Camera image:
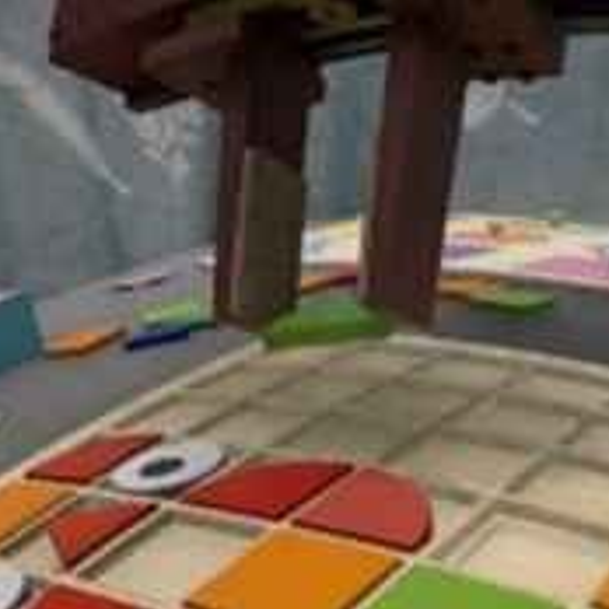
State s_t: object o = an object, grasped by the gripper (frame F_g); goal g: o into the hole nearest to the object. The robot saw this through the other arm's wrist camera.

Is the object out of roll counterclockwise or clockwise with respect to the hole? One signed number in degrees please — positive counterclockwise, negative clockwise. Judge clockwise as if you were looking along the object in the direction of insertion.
+18
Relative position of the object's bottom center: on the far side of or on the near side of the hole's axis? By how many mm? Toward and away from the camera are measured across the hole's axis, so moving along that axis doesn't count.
Hard to tell from this view: somewhere between 3 mm to the near side and 7 mm to the far side. A closer look or another angle would help.
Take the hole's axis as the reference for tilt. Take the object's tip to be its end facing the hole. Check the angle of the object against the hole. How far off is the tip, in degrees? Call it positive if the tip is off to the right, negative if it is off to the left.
+4°
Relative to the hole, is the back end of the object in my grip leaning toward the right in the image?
No
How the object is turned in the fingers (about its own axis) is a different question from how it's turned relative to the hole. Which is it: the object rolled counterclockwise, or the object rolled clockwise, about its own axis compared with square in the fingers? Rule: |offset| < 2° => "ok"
Counterclockwise
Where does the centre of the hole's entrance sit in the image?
(352, 432)
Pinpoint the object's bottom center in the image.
(344, 329)
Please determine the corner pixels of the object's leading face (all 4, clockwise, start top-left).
(263, 351), (306, 321), (418, 312), (388, 338)
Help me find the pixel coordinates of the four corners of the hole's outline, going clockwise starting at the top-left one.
(269, 446), (339, 407), (434, 421), (367, 463)
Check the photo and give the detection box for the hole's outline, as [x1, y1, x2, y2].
[269, 407, 434, 463]
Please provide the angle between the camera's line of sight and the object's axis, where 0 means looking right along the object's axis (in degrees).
78
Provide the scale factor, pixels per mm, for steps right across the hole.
4.5
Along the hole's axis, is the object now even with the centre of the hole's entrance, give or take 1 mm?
No
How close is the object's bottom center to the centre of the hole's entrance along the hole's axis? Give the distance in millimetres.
25 mm
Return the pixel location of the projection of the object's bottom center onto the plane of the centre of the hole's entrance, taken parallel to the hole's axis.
(353, 432)
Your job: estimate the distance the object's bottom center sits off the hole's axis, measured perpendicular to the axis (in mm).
0
